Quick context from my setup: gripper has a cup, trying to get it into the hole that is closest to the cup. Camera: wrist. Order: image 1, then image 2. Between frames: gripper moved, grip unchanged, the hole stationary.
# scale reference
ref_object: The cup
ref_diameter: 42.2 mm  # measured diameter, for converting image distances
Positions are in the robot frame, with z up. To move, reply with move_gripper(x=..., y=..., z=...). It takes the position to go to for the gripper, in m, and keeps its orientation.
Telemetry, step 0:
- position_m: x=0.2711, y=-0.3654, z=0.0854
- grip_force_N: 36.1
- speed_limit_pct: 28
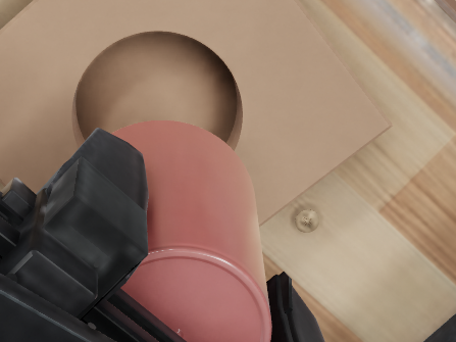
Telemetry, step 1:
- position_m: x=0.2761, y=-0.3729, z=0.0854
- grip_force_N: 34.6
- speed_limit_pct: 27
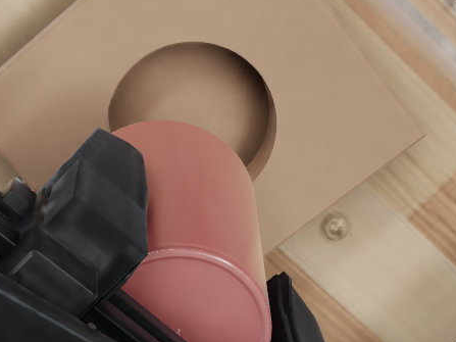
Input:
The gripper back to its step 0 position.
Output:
move_gripper(x=0.2711, y=-0.3654, z=0.0854)

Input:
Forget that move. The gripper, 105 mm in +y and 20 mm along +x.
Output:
move_gripper(x=0.2961, y=-0.2679, z=0.0854)
